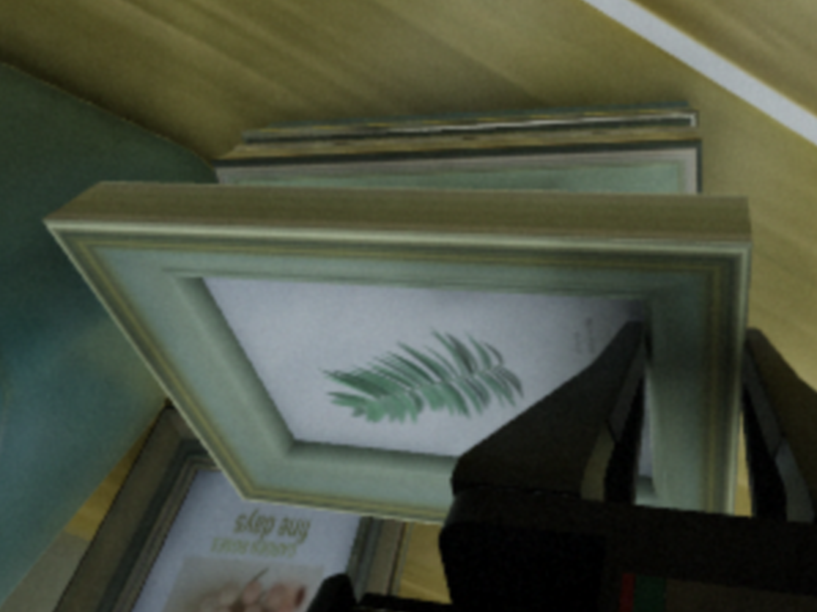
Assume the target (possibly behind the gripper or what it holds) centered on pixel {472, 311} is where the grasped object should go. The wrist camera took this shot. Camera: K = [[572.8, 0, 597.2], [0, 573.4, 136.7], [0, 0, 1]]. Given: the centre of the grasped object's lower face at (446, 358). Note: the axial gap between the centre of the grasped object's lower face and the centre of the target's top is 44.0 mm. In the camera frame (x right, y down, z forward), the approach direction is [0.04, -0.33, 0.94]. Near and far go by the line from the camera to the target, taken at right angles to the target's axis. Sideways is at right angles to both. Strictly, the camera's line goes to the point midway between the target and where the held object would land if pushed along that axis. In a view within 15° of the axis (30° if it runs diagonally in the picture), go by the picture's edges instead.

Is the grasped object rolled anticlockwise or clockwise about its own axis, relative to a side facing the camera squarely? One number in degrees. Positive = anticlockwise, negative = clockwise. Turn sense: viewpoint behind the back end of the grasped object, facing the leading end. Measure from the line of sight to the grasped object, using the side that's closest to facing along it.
28
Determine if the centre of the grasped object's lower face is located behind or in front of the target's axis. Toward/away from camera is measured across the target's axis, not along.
In front
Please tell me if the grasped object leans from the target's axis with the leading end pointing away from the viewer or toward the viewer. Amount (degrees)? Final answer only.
Toward, 13 degrees
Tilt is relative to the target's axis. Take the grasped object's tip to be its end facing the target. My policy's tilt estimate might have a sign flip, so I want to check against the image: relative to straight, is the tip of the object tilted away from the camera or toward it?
The tip is tilted toward the camera.
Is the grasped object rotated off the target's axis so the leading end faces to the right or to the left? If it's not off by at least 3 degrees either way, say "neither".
neither
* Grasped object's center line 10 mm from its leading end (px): (434, 384)
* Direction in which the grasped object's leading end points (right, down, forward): [0.15, -0.51, 0.85]
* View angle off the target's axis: 38 degrees
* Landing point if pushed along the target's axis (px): (477, 284)
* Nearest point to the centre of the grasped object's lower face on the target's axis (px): (441, 388)
